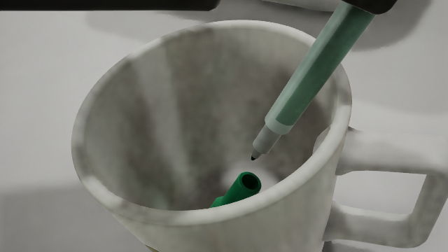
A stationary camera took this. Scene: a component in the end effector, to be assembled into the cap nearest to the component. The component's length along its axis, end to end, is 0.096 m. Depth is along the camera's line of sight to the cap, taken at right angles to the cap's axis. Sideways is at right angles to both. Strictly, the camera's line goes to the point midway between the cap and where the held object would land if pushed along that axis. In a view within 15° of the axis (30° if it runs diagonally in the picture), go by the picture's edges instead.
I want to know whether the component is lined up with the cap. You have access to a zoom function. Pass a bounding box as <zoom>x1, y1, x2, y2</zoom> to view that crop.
<zoom>170, 110, 280, 220</zoom>
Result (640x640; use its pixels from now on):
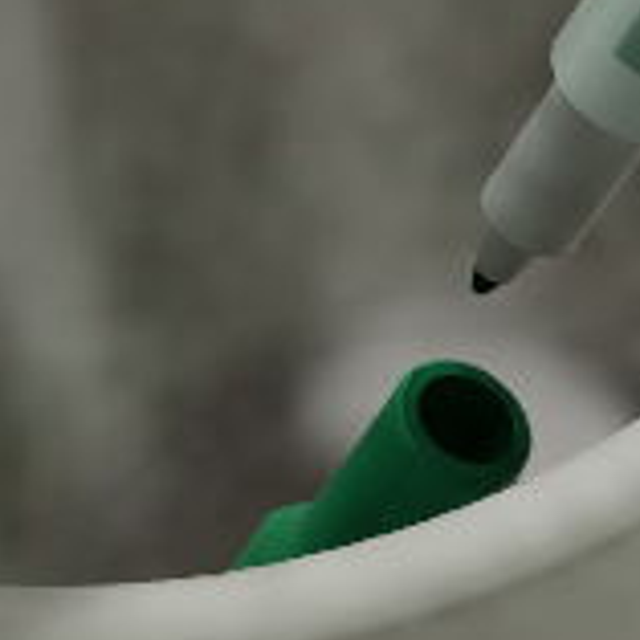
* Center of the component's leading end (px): [476, 291]
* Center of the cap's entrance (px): [466, 418]
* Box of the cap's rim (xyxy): [417, 374, 514, 464]
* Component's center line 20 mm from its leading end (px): [613, 98]
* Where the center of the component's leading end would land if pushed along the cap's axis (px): [432, 354]
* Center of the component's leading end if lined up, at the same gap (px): [512, 357]

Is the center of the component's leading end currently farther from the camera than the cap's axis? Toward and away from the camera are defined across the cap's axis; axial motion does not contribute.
Yes

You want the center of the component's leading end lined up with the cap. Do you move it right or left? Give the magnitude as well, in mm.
Right, 4.4 mm

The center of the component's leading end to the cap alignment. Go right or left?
Right
